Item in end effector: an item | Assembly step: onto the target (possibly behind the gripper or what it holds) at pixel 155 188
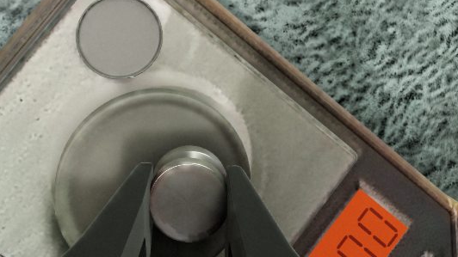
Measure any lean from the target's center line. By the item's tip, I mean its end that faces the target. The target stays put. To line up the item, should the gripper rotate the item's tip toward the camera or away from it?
Rotate the tip 5° toward the camera.

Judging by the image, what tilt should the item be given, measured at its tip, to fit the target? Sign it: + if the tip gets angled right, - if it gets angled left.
-11°

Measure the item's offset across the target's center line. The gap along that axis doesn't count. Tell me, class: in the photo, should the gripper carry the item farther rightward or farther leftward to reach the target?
It should carry it farther leftward.

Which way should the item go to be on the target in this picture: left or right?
left

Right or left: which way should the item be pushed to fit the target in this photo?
It should be pushed to the left.
